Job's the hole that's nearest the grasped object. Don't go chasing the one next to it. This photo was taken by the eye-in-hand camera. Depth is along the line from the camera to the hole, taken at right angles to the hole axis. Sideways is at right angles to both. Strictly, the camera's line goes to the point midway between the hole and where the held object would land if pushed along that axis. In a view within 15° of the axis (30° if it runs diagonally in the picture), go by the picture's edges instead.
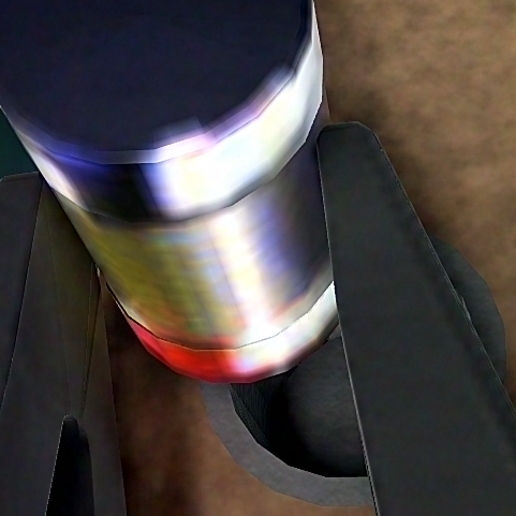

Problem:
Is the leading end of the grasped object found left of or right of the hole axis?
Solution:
left
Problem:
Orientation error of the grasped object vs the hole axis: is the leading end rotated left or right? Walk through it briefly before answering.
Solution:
Leading end at (237, 274)
30 mm back along its center line: (157, 54)
If it were straight, that would be at (123, 58)
The difference has a component of 32.6 px right
At about 17.11 px/mm, that's 32.6 / 17.11 = 1.9 mm
Its rear end leans asin(1.9 / 30) = 4° that way, so its leading end points left
=> left
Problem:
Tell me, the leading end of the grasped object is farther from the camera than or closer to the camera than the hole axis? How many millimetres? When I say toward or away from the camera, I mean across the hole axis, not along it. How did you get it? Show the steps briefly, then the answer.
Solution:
Leading end at (237, 274), hole at (348, 353)
Gap along the axis ≈ 1.9 mm
Pushed straight in, it lands at (242, 284)
Its miss has a component of 107.7 px farther from the camera
Scale that way ≈ 11.43 px/mm
Offset = 107.7 / 11.43 = 9.4 mm
=> 9.4 mm farther
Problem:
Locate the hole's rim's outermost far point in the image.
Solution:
(299, 253)
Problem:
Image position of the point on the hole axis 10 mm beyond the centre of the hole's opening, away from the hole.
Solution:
(328, 301)
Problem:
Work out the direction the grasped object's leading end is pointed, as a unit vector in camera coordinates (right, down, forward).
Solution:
[0.15, 0.45, 0.88]
